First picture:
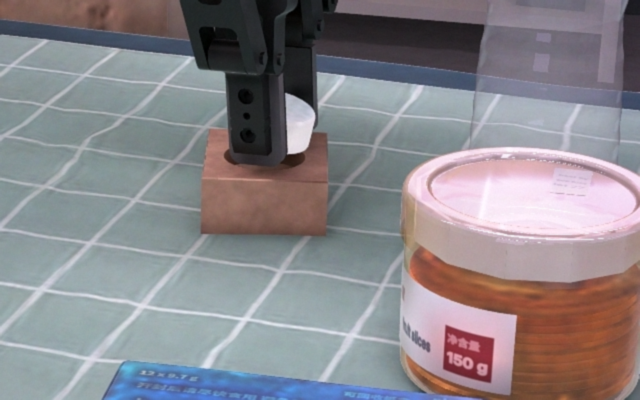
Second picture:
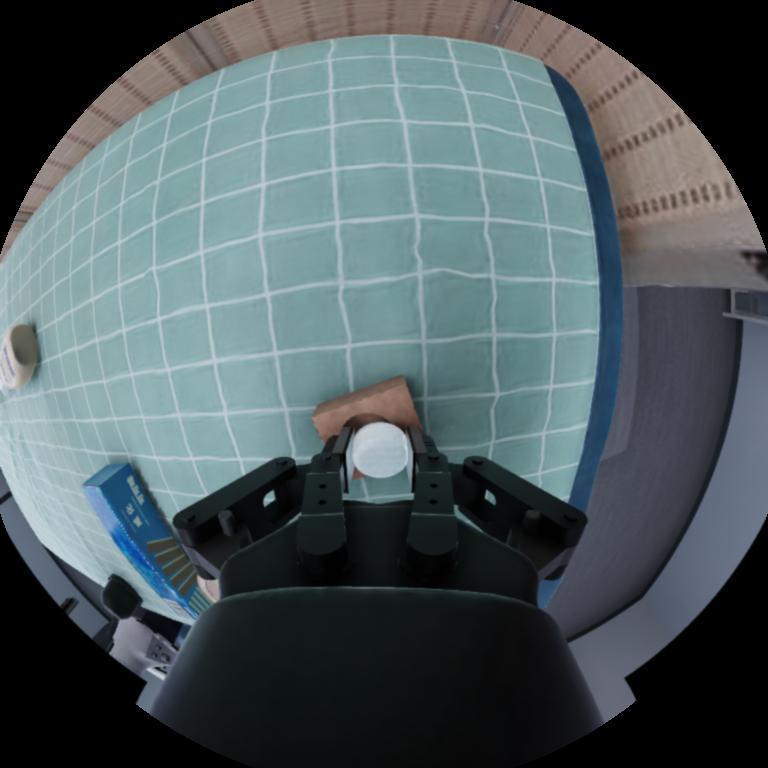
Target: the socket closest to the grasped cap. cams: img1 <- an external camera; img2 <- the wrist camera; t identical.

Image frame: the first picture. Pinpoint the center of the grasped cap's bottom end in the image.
(271, 136)
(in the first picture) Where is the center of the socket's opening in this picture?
(264, 156)
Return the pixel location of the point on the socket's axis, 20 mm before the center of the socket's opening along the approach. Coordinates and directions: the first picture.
(266, 108)
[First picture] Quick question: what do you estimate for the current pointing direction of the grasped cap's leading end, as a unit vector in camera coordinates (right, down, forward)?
[-0.24, 0.87, 0.44]
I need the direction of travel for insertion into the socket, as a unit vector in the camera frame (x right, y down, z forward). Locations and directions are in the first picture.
[-0.04, 0.93, 0.36]
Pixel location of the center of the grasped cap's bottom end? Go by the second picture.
(380, 443)
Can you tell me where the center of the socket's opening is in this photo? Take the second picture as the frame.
(367, 438)
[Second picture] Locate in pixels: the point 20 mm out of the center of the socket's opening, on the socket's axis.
(367, 455)
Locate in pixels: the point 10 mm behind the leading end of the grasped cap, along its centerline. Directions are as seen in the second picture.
(380, 455)
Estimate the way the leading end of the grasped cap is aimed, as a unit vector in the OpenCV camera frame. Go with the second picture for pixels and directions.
[-0.02, -0.48, 0.88]
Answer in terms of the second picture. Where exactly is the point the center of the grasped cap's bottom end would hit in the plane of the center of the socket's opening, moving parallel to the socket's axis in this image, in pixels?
(379, 438)
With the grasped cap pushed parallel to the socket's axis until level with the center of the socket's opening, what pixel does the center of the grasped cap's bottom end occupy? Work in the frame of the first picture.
(271, 150)
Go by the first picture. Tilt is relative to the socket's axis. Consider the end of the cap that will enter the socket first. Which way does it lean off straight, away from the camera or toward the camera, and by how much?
Away from the camera, 6°
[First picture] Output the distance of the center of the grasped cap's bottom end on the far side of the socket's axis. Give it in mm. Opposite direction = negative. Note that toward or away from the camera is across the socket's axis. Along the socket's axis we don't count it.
7
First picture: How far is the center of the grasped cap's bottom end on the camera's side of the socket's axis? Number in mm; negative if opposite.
-7
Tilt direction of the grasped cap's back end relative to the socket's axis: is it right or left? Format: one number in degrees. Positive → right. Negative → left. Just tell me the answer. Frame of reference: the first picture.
12
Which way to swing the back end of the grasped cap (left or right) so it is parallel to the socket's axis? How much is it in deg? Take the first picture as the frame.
left, 12°
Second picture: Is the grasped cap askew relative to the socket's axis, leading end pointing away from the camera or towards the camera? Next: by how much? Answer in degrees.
towards, 13°
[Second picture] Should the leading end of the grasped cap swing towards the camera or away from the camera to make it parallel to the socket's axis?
away
